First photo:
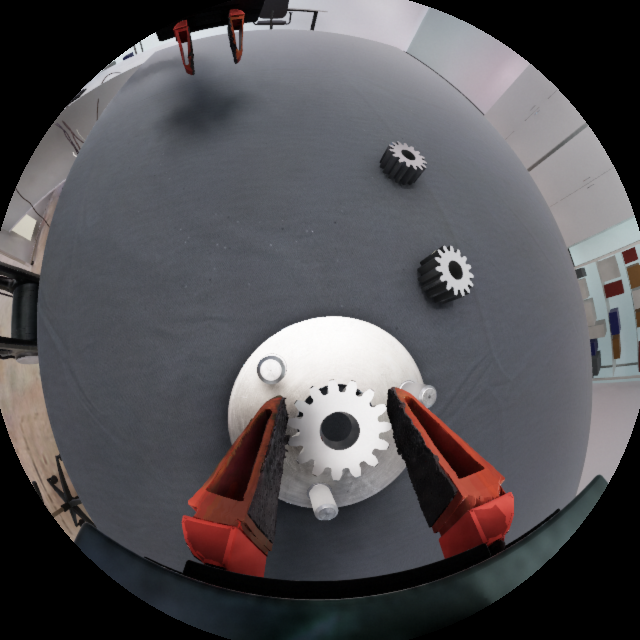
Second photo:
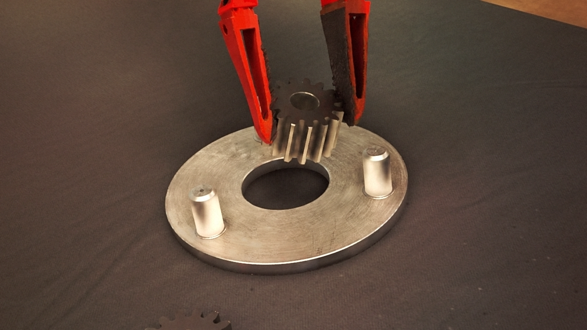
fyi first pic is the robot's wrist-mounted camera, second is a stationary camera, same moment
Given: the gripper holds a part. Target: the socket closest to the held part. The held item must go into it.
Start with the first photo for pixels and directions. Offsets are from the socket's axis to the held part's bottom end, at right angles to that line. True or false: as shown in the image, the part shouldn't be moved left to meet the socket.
True

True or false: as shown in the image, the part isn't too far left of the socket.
False

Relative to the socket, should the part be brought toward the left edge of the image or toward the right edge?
It should be brought toward the right edge.

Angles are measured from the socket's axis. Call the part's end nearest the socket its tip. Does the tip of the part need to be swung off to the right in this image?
No.

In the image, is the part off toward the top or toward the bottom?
Top

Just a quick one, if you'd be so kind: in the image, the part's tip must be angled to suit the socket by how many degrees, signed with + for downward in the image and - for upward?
-14°
